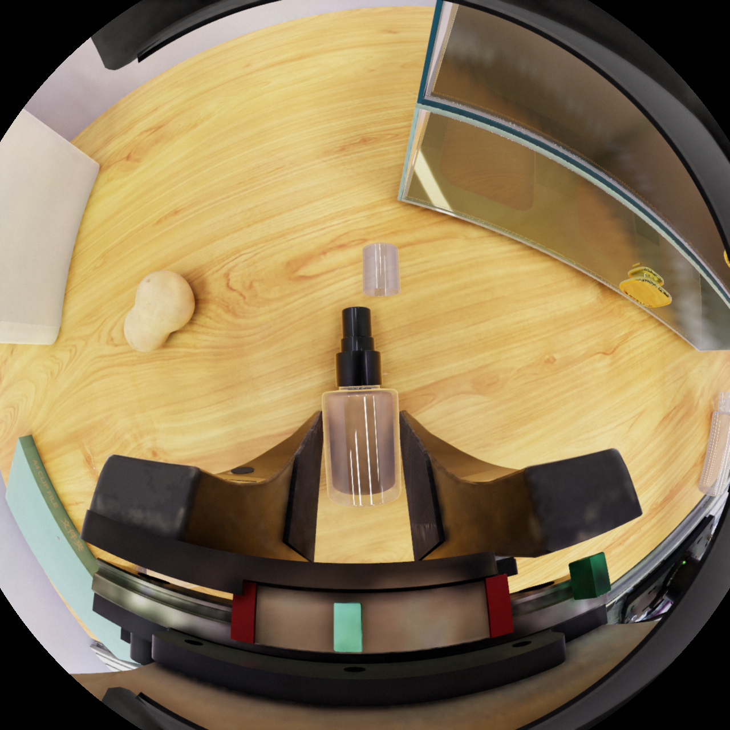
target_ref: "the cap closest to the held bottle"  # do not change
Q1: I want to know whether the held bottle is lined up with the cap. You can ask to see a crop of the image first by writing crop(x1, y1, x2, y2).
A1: crop(270, 250, 450, 430)
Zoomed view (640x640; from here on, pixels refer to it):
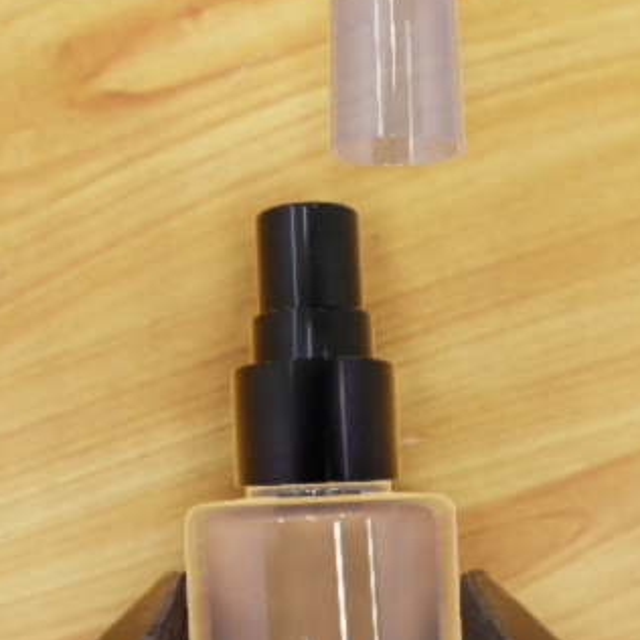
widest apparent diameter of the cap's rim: 124 px
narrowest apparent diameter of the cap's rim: 29 px
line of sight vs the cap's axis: 76 degrees
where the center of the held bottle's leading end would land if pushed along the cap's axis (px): [306, 150]
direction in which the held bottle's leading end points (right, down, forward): [-0.04, -1.00, 0.07]
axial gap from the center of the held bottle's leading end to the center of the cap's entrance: 9.1 mm
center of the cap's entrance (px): [396, 151]
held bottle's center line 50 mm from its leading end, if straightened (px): [313, 571]
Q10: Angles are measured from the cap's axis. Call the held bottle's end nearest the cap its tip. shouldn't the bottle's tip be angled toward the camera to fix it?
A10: yes
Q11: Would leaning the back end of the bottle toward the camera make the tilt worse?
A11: Yes
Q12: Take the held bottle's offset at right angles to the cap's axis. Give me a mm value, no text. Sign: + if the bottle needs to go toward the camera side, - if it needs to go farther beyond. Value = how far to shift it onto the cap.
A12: -1.9
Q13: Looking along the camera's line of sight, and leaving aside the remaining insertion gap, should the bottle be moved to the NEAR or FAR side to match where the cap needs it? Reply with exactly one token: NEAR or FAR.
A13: FAR
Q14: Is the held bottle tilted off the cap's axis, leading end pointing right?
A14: no
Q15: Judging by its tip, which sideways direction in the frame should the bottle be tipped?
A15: Right
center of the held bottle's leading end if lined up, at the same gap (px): [398, 214]
